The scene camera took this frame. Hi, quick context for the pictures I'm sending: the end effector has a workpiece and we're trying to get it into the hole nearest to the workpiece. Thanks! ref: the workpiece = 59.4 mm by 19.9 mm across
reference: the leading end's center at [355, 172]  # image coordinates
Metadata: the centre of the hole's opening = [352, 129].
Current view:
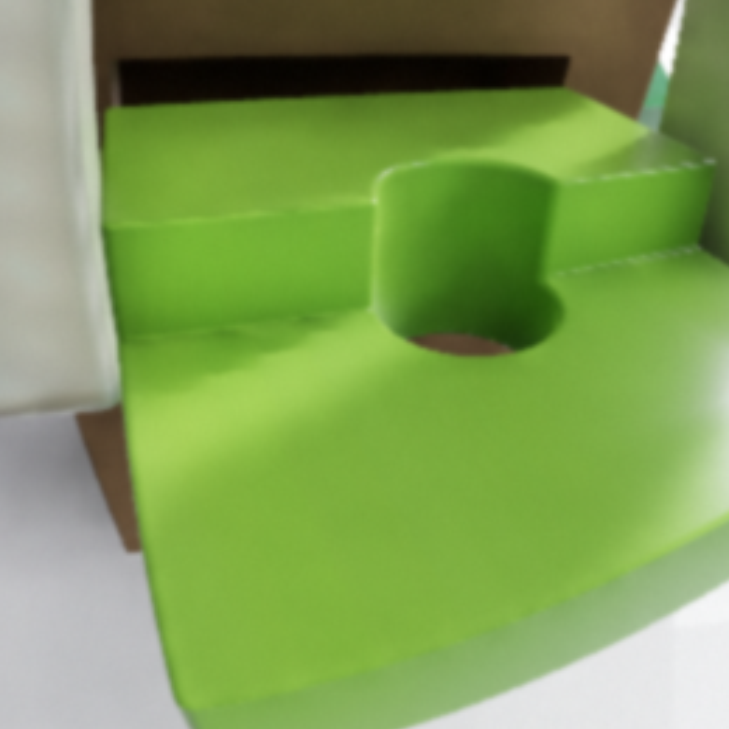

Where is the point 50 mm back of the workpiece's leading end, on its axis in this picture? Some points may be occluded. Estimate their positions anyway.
[598, 440]
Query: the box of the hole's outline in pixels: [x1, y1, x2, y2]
[109, 55, 571, 211]
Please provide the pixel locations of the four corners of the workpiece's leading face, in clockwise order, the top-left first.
[104, 106], [566, 86], [547, 218], [119, 268]
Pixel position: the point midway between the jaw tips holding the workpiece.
[448, 311]
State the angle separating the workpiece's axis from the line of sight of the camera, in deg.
28.9°
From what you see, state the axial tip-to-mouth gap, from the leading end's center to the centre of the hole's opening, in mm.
7.5 mm
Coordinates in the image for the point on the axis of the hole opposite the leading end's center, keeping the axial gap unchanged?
[367, 161]
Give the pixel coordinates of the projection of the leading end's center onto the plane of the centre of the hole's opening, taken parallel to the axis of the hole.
[341, 139]
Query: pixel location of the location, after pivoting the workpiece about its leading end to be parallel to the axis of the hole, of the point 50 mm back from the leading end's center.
[536, 539]
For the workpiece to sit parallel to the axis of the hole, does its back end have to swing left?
Yes
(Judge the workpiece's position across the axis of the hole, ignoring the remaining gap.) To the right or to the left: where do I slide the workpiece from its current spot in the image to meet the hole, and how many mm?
To the right, 1.9 mm
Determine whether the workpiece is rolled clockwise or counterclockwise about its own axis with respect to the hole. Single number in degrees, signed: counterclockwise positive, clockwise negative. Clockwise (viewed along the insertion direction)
-0.1
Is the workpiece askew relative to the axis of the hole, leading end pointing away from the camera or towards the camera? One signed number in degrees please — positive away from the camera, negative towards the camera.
10.5
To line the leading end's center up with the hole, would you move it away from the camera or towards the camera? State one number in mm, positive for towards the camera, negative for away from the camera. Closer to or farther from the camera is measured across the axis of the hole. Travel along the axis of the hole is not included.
0.6
